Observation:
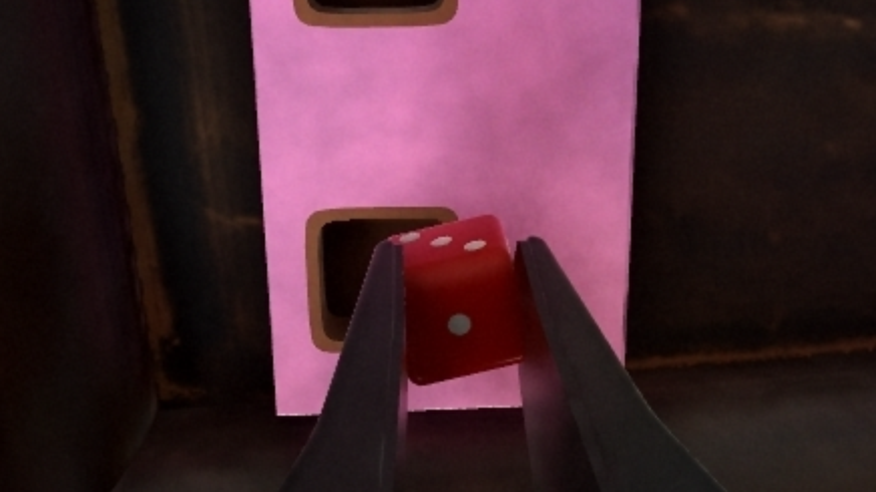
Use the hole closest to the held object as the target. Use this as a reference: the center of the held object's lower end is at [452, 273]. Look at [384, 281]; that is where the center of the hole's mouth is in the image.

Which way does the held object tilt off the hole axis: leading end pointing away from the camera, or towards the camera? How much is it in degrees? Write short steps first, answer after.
If it were straight, the held object would be seen about 19° from end-on
It's seen about 23° from end-on
Its tail end leans 23 - 19 = 4° away from the camera, so its leading end points towards the camera
Answer: towards, 4 degrees
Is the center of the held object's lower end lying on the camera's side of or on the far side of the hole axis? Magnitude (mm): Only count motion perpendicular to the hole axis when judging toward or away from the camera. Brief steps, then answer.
Leading end at [452, 273], hole at [384, 281]
Gap along the axis ≈ 10.0 mm
Pushed straight in, it lands at [447, 249]
Its miss has a component of 25.8 px towards the camera
Scale that way ≈ 7.03 px/mm
Offset = 25.8 / 7.03 = 3.7 mm
Answer: camera's side, 3.7 mm
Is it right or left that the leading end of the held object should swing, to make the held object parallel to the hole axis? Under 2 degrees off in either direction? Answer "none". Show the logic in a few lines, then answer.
Leading end at [452, 273]
10 mm back along its center line: [456, 306]
If it were straight, that would be at [457, 301]
The difference has a component of 1.1 px left
At about 8.6 px/mm, that's 1.1 / 8.6 = 0.1 mm
Its tail end leans asin(0.1 / 10) = 1° that way, so its leading end points right
Answer: none
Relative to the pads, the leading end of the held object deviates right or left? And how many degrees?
0 degrees
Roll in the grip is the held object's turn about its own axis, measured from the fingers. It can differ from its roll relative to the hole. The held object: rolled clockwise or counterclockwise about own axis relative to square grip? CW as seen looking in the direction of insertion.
counterclockwise
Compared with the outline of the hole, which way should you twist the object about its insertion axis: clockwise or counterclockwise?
Twist it clockwise.
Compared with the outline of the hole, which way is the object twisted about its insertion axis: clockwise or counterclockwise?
It's twisted counterclockwise.
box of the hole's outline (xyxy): [316, 217, 449, 342]
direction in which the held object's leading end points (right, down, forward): [-0.07, -0.35, 0.93]
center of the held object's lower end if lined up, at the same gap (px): [384, 307]
